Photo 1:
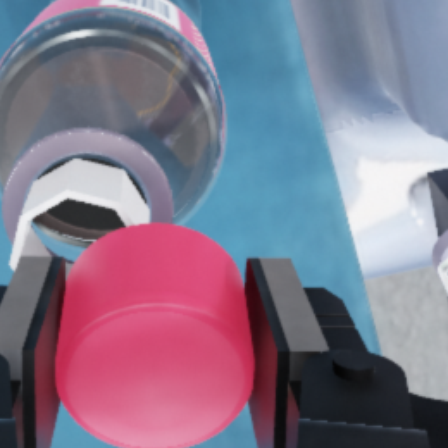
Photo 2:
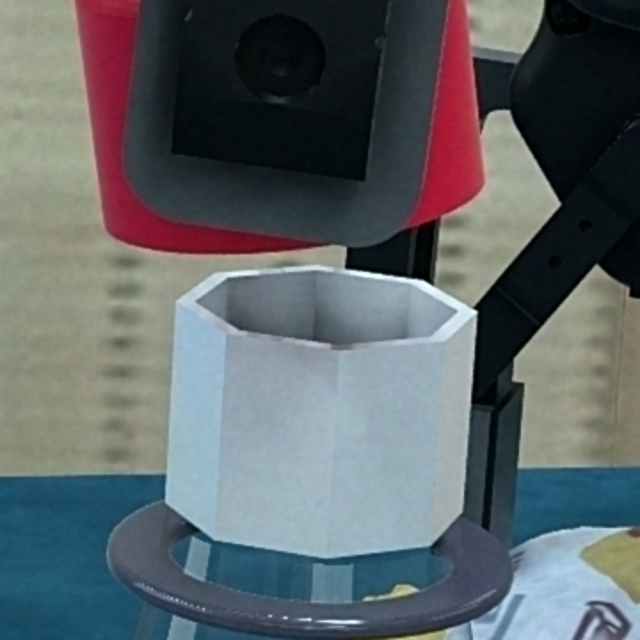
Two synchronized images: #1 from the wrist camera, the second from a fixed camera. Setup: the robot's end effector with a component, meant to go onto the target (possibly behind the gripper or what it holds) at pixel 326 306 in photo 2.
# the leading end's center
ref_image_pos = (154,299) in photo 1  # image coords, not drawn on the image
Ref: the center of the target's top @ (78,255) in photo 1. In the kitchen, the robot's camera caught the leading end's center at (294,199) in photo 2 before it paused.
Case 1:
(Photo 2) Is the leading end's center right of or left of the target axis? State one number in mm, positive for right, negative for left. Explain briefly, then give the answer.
Leading end at (294,199), target at (326,306)
Gap along the axis ≈ 12.5 mm
Pushed straight on, it lands at (285,351)
Its miss has a component of 38.7 px left
Scale that way ≈ 12.35 px/mm
Offset = 38.7 / 12.35 = 3.1 mm
=> -3.1
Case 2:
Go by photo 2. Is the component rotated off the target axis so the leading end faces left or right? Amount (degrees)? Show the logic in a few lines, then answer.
Leading end at (294,199)
10 mm back along its center line: (279,76)
If it were straight, that would be at (302,75)
The difference has a component of 22.2 px left
At about 12.85 px/mm, that's 22.2 / 12.85 = 1.7 mm
Its rear end leans asin(1.7 / 10) = 10° that way, so its leading end points right
=> 10° right
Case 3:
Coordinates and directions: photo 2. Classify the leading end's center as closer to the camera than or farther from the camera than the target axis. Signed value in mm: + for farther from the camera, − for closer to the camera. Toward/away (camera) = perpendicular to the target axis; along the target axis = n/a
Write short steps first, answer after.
Photo 2: leading end at (294,199), target at (326,306)
Photo 1: leading end at (154,299), target at (78,255)
Let g be the gap along the axis, d the offset away from photo 2's camera, and s the offset to the right in photo 2
s ≈ -3.1 mm
In photo 2 it looks 8.2 mm out along the axis: 0.96 g + 0.28 d = 8.2
In photo 1 it looks 13.9 mm across the axis (right is positive): -0.97 d - 0.26 s = 13.9
Solving: g = 12.5 mm, d = -13.5 mm
=> -13.5
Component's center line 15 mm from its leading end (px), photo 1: (154,359)
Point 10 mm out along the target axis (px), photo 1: (73,279)
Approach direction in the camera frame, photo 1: [-0.01, -0.29, 0.96]
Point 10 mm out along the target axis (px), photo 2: (334,189)
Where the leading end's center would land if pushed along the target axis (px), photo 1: (155,267)
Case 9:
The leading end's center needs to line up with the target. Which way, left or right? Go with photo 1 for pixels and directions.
Left
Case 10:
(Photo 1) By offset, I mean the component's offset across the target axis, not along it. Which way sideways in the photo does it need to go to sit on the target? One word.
left
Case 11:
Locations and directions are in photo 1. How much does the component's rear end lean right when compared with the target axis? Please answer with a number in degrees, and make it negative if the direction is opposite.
2
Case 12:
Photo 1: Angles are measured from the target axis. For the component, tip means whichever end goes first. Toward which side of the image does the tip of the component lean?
Left
